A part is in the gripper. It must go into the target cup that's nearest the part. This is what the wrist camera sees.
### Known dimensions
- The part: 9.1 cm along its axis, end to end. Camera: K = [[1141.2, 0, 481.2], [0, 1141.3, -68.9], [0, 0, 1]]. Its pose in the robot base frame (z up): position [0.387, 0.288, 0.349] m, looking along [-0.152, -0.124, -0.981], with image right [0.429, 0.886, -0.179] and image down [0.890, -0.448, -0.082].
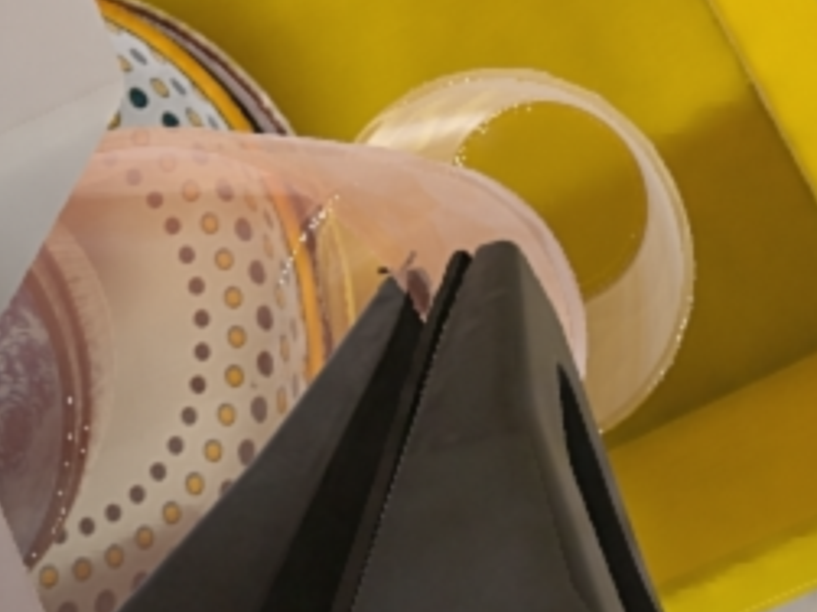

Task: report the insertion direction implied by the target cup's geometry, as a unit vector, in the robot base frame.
[0.00, 0.00, -1.00]
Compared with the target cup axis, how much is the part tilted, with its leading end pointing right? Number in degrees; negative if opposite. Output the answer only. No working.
7
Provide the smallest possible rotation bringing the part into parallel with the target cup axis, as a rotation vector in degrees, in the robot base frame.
[-6, 5, 0]
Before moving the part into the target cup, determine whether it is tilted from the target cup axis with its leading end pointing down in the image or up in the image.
Down
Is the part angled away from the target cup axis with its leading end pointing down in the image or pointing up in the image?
Down
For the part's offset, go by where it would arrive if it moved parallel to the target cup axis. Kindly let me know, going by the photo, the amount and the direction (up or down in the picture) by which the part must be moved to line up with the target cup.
Up, 4.9 mm
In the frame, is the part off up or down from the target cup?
down
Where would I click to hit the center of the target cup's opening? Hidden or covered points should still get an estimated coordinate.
[499, 261]
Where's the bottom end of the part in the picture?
[426, 328]
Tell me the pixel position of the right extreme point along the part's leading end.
[588, 341]
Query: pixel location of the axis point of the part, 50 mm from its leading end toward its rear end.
[305, 404]
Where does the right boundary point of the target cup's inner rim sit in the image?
[684, 268]
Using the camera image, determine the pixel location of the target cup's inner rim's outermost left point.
[324, 254]
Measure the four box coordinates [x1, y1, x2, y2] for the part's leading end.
[278, 161, 588, 502]
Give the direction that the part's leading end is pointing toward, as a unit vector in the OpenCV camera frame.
[0.31, 0.11, 0.95]
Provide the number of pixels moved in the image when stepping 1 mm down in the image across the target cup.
4.6
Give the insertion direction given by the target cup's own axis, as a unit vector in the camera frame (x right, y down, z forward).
[0.18, 0.08, 0.98]
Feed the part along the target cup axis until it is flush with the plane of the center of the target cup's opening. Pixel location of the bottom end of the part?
[466, 282]
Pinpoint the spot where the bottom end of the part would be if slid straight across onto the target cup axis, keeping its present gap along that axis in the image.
[465, 303]
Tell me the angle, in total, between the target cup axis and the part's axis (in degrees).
8°
